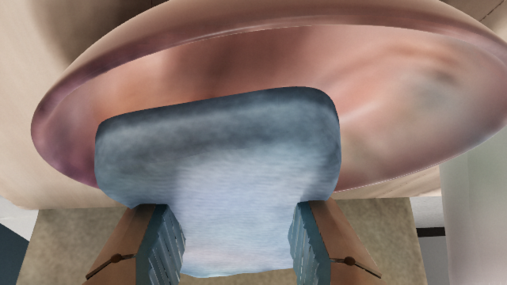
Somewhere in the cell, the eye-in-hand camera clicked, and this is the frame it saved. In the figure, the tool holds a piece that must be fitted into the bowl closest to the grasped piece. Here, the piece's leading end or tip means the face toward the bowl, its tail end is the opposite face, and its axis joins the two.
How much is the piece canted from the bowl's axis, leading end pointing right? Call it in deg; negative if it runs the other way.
1
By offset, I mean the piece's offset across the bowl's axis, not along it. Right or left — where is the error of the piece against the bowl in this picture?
Left
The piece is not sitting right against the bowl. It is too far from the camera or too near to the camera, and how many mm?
Too near to the camera, by 18 mm.
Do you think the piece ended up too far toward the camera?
Yes
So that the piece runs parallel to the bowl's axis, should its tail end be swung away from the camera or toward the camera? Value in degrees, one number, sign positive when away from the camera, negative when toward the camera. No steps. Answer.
12
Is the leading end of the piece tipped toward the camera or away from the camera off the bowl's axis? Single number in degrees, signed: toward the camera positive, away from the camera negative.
-12
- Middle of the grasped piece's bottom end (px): (233, 188)
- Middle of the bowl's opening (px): (276, 155)
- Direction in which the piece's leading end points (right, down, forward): [-0.06, -0.85, 0.53]
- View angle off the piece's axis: 64°
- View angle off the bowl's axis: 72°
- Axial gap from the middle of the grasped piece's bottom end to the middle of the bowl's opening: 19 mm
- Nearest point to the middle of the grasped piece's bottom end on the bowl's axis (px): (280, 194)
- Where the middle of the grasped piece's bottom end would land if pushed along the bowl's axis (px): (231, 146)
